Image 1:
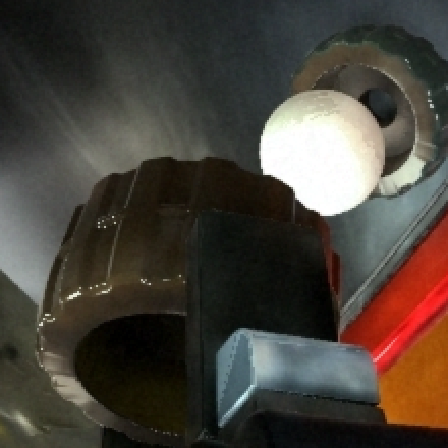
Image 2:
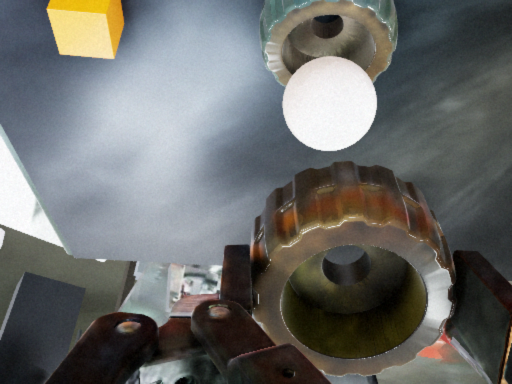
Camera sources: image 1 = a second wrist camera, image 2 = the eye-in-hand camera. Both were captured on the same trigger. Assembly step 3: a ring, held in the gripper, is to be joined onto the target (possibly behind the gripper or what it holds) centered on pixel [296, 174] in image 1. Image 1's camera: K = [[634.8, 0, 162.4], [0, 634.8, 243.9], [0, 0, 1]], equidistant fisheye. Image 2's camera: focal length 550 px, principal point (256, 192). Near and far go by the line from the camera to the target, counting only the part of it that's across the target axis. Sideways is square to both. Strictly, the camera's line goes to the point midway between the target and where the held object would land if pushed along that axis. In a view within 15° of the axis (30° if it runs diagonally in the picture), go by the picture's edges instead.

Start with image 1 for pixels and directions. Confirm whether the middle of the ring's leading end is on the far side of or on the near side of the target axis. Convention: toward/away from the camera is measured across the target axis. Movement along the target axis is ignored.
far side
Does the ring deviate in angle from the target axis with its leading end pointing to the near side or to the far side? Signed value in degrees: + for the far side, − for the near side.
7
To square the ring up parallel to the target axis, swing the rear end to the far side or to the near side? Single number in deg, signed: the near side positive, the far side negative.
-7
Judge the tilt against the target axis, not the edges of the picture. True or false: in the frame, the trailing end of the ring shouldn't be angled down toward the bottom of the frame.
True
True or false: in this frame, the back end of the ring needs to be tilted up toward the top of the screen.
True
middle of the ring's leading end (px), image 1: (201, 266)
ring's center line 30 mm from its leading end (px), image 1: (179, 376)
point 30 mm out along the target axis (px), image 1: (243, 218)
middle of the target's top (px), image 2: (329, 138)
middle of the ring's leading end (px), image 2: (342, 244)
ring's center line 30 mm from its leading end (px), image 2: (352, 301)
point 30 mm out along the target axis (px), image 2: (328, 203)
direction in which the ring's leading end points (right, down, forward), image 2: [0.05, -0.46, 0.89]
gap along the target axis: 46.6 mm
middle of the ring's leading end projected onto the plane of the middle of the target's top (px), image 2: (342, 138)
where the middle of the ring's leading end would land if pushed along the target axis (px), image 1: (291, 189)
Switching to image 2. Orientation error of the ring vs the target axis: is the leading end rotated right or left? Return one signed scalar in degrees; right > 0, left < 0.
-5
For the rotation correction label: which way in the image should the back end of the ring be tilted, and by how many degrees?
Left, 5°
